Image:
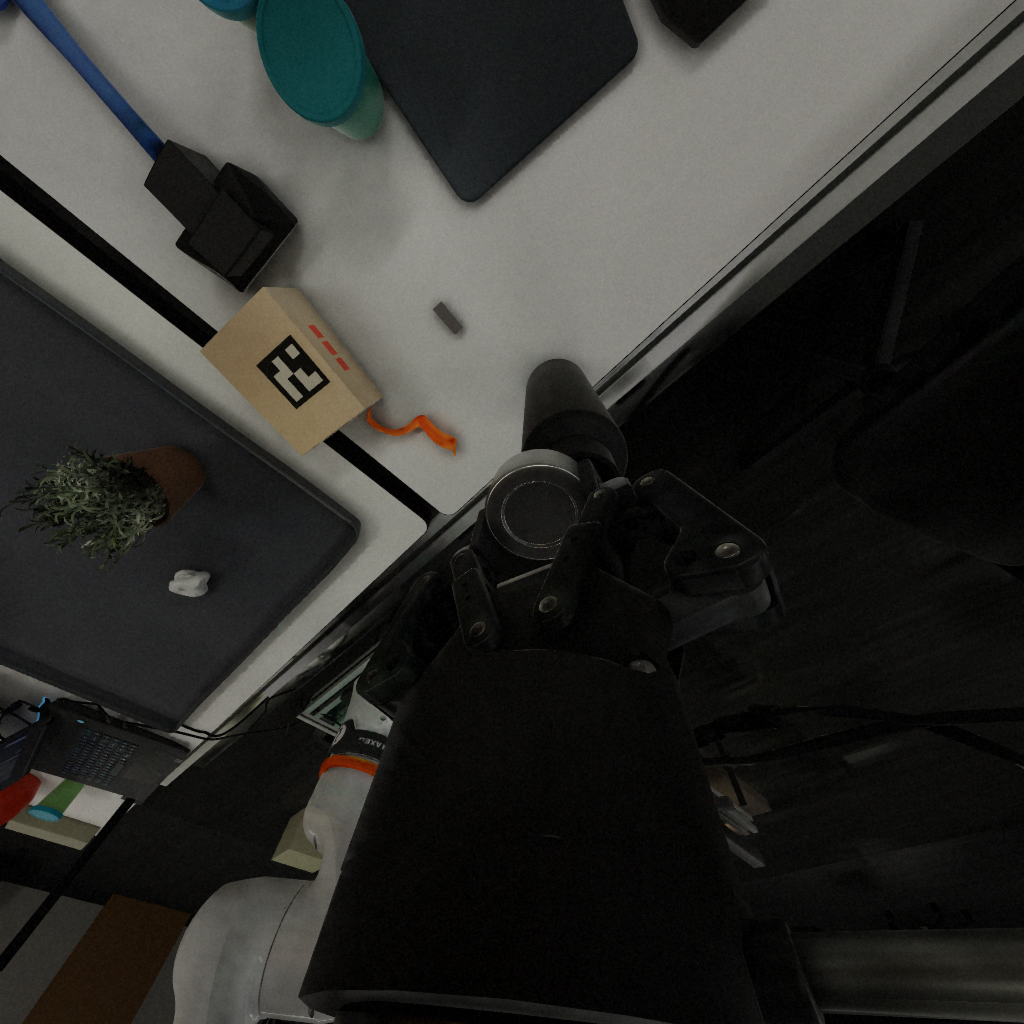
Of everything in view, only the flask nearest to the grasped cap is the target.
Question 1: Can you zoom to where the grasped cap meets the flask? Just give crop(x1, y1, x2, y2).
crop(360, 380, 630, 650)
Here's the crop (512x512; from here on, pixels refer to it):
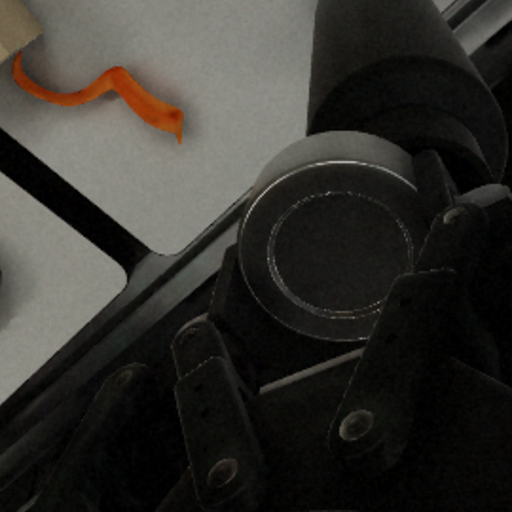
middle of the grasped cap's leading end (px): (342, 221)
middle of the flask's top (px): (418, 210)
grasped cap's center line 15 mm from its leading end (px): (340, 246)
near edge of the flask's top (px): (409, 136)
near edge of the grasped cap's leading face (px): (327, 130)
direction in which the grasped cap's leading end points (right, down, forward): [0.10, -0.48, 0.87]
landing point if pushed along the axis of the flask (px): (342, 204)
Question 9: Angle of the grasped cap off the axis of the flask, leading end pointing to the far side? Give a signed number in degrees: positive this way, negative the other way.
+2
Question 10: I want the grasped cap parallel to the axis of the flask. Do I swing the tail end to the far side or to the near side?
far side
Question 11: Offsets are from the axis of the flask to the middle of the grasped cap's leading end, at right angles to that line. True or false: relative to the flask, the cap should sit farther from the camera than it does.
True
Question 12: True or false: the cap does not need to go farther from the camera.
False
